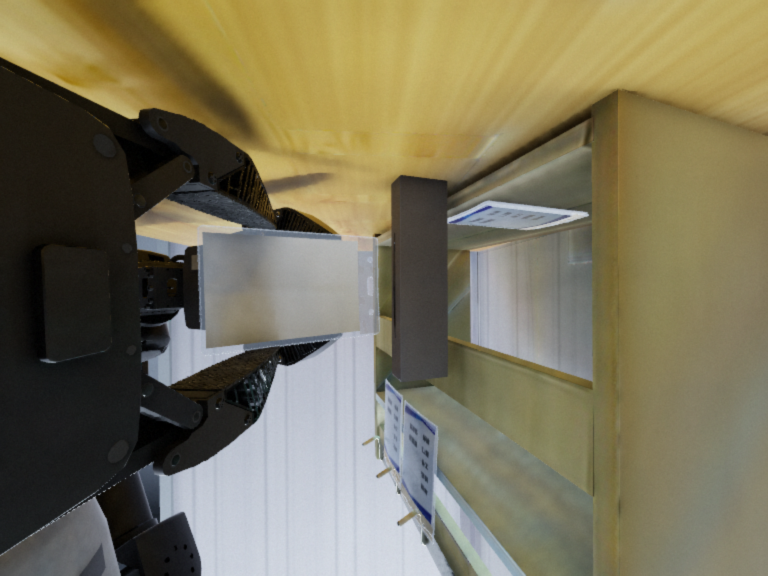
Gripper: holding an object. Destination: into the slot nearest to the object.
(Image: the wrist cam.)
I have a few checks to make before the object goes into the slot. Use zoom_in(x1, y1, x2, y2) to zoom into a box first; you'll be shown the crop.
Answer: zoom_in(80, 50, 430, 400)
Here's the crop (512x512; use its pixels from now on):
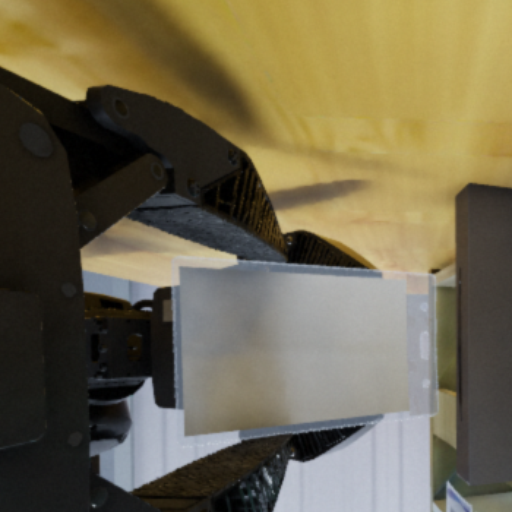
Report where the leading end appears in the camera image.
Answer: [437, 344]
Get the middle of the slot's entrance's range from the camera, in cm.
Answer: 25.1 cm
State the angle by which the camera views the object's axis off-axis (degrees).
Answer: 60°
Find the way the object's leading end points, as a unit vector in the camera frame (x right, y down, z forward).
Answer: [0.86, -0.03, 0.51]
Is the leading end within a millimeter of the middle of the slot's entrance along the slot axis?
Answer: No
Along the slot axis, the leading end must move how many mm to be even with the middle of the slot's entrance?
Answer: 21 mm
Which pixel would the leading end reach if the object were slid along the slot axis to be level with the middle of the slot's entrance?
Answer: [473, 344]
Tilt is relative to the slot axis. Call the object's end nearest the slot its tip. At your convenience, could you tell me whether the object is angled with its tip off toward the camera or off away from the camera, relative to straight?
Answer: Away
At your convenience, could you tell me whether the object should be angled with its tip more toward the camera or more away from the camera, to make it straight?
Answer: Toward
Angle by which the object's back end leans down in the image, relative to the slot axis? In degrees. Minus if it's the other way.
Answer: +1
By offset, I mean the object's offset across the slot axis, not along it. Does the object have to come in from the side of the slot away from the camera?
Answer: No
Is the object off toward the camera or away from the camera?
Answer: toward the camera
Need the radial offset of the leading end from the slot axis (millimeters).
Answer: 22 mm
